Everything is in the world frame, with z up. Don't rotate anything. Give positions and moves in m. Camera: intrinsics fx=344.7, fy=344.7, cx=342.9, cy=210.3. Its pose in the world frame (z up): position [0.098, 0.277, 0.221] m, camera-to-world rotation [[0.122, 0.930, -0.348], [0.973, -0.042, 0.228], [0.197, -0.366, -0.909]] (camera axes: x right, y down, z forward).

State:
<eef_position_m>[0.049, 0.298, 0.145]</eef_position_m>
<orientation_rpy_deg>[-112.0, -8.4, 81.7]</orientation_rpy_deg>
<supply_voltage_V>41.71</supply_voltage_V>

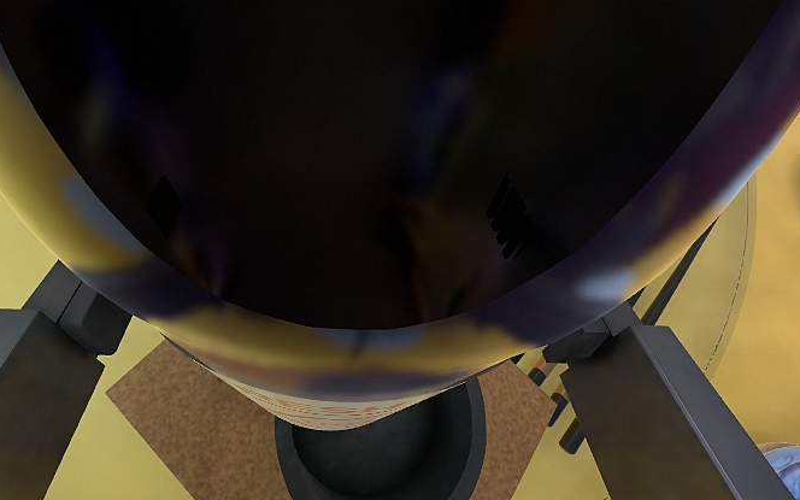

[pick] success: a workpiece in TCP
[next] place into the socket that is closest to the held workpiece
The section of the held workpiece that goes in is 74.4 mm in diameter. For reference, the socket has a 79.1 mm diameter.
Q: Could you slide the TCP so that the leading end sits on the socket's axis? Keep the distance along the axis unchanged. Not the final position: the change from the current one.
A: [0.037, 0.022, 0.000]
